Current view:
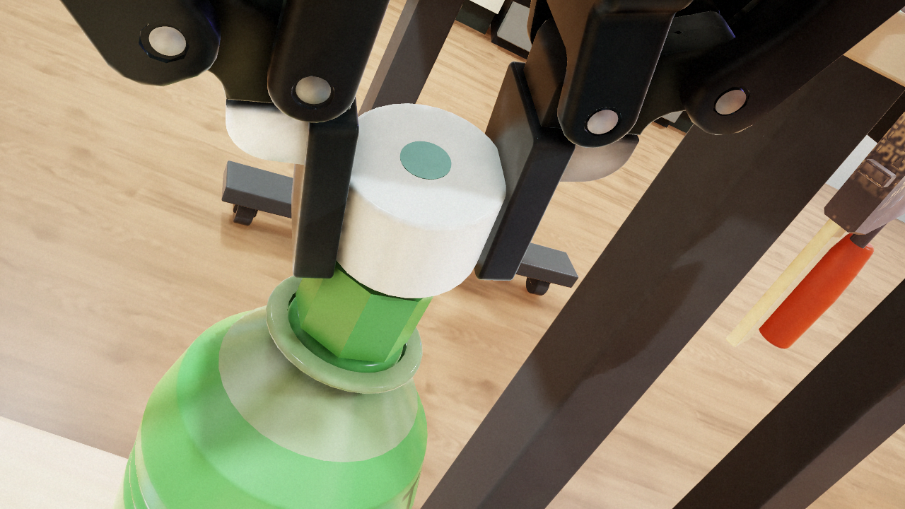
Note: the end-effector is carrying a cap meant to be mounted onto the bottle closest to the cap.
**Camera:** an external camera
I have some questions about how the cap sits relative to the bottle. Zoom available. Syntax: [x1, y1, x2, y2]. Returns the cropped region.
[250, 110, 540, 400]
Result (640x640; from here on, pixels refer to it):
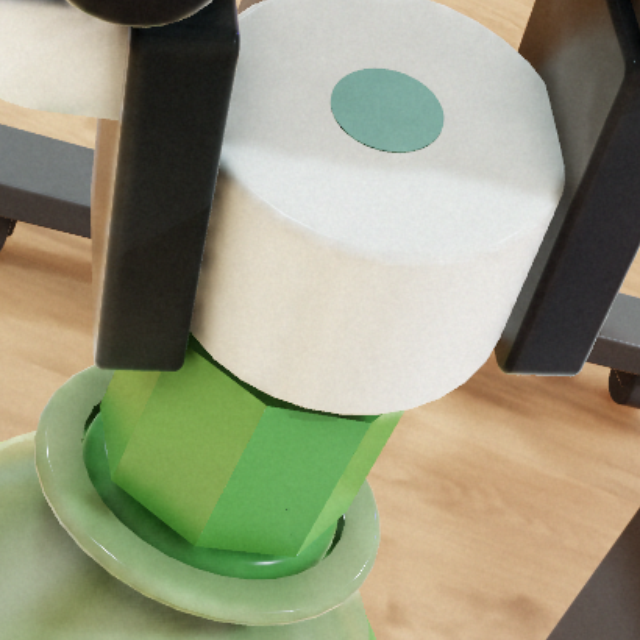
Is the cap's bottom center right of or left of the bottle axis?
Right
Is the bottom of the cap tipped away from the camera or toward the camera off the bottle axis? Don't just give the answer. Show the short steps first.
If it were straight, the cap would be seen about 59° from end-on
It's seen about 41° from end-on
Its rear end leans 59 - 41 = 18° toward the camera, so its bottom points away from the camera
Answer: Away
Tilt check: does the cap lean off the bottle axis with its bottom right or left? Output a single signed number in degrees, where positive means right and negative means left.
7
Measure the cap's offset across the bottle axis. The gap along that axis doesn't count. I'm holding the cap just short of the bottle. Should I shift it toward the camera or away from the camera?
I should shift it toward the camera.
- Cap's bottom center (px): [338, 276]
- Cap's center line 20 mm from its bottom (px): [385, 115]
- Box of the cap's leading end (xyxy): [166, 150, 503, 419]
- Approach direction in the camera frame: [-0.43, 0.75, 0.51]
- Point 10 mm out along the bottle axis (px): [338, 236]
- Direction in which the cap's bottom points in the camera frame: [-0.24, 0.61, 0.76]
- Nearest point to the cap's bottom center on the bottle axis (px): [315, 280]
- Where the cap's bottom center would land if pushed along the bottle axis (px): [315, 319]
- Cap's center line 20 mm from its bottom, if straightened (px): [435, 88]
